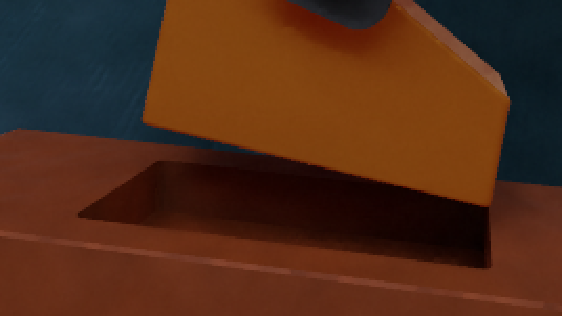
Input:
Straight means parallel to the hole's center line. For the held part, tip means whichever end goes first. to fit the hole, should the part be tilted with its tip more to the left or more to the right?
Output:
right
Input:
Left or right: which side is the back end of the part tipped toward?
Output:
Right
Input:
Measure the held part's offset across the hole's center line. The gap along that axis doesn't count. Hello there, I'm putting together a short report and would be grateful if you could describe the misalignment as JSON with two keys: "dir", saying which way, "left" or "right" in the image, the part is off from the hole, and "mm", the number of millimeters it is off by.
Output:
{"dir": "right", "mm": 4.1}
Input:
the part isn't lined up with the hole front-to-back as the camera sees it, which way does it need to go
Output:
forward, toward the camera
